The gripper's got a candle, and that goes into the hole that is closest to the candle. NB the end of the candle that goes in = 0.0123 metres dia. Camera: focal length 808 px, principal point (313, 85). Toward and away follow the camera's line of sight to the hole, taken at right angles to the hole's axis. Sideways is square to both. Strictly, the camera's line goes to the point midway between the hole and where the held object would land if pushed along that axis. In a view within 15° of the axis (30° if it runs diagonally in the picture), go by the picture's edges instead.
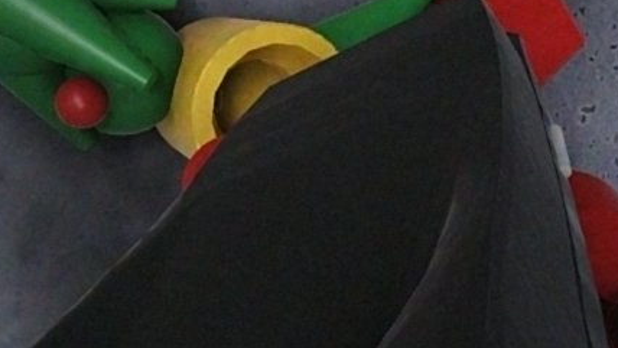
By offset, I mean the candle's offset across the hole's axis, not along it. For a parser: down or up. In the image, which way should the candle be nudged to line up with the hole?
up
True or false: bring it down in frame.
False
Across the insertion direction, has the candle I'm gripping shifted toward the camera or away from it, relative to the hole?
It has shifted toward the camera.
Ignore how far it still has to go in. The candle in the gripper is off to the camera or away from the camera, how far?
To the camera, 4 mm.
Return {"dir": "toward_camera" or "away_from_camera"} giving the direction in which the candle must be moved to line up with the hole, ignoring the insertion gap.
{"dir": "away_from_camera"}
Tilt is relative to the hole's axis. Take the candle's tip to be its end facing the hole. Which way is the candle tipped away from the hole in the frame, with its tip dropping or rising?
dropping
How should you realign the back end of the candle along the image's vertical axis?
Tilt it down
